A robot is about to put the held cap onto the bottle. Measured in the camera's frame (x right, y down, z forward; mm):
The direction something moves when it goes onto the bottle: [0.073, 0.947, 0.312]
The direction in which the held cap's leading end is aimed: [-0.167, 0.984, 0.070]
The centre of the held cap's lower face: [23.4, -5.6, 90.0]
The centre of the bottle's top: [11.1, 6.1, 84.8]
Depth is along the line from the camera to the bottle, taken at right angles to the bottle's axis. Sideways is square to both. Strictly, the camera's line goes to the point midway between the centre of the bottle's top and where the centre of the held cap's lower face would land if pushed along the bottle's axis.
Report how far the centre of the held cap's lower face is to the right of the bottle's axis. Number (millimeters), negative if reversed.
+11.1

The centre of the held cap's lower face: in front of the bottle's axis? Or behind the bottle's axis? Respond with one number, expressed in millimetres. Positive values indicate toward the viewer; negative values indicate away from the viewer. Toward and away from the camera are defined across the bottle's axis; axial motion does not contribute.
-10.8

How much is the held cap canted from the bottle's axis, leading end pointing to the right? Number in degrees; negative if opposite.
-11

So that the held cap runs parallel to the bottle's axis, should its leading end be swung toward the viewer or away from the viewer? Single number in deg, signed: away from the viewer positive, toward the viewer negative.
+17
